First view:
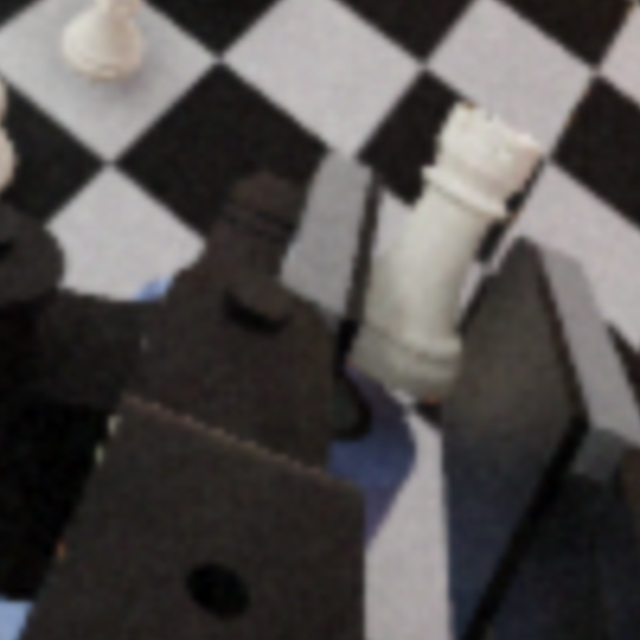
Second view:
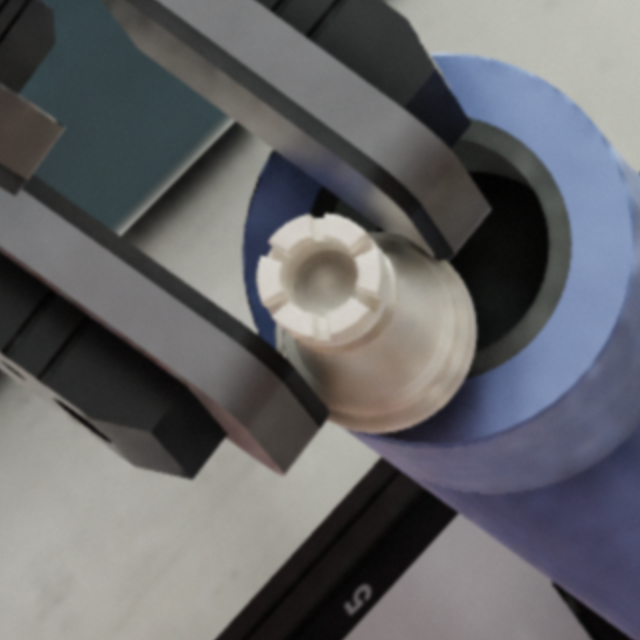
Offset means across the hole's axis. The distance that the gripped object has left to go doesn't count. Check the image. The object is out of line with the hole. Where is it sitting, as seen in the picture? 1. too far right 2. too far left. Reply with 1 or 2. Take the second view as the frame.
2

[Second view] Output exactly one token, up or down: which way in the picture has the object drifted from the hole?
down

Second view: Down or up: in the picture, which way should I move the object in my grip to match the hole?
up
